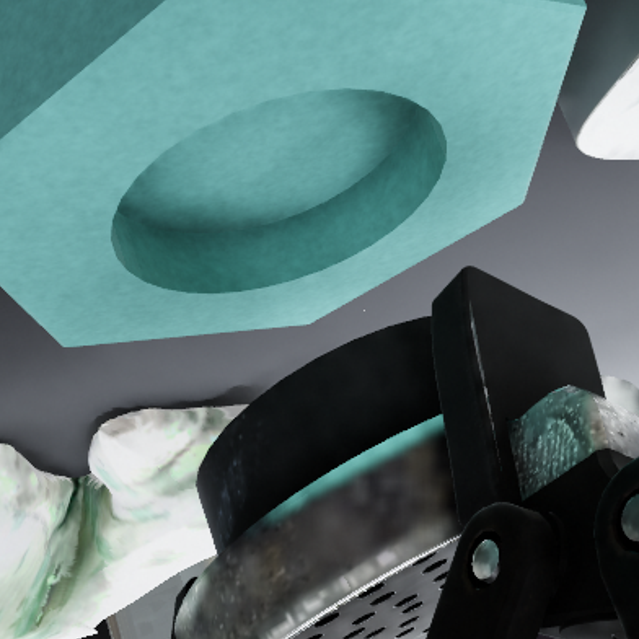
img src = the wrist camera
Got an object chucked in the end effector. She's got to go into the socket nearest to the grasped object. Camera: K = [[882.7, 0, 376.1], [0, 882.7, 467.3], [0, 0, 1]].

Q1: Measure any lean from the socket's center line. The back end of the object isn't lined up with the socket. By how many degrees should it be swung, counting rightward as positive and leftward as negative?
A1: -9°
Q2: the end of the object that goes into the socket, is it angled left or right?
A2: left
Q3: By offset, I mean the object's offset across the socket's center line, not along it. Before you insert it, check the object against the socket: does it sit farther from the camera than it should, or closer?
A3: Closer
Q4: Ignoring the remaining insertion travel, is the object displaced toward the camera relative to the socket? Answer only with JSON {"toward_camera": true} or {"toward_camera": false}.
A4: {"toward_camera": true}
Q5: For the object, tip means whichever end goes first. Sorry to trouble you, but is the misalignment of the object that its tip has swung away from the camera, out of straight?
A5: Yes
